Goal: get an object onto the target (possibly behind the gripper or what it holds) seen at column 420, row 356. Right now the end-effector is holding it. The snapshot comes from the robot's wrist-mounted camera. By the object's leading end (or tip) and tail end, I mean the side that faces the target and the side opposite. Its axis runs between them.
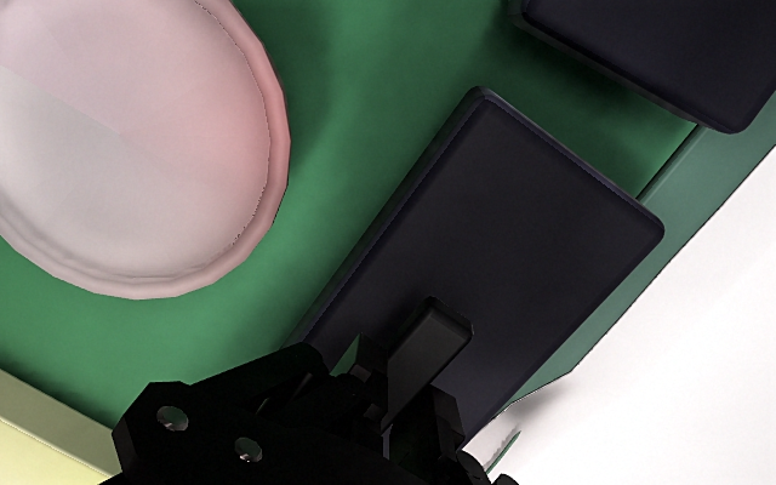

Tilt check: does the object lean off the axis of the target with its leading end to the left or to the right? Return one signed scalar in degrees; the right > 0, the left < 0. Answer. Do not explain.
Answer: 0
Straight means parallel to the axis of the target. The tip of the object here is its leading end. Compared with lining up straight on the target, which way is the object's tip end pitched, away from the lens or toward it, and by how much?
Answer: Toward the lens, 3°
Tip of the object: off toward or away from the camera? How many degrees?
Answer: Toward, 3°
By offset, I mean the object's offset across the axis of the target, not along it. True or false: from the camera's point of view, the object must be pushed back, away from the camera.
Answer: True
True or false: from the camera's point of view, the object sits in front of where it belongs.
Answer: True
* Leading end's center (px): [389, 375]
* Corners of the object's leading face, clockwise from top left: [429, 290], [474, 320], [354, 449], [313, 424]
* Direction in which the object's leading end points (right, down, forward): [0.08, -0.40, 0.91]
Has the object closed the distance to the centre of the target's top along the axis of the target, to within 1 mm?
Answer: No
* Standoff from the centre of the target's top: 17.1 mm
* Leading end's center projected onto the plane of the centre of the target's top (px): [393, 341]
